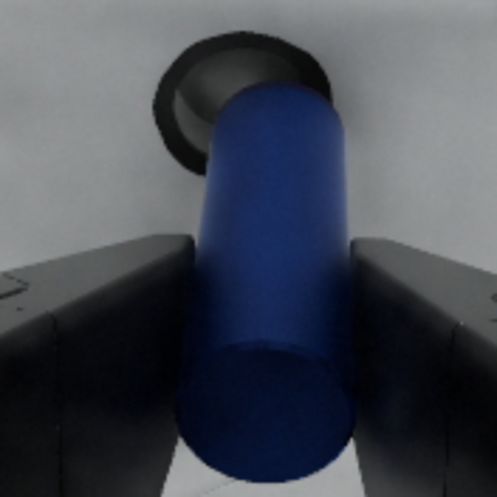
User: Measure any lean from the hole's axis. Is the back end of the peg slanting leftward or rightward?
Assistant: It slants leftward.
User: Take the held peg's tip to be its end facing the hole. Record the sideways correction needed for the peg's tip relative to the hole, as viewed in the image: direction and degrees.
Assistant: Left, 3°
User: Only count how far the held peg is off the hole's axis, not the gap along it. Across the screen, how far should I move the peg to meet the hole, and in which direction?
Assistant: 4.1 mm to the left
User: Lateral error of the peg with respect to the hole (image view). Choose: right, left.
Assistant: Right
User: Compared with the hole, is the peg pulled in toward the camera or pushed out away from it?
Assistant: Pushed out
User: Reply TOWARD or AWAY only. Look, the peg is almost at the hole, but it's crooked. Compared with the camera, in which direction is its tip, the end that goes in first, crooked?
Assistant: AWAY
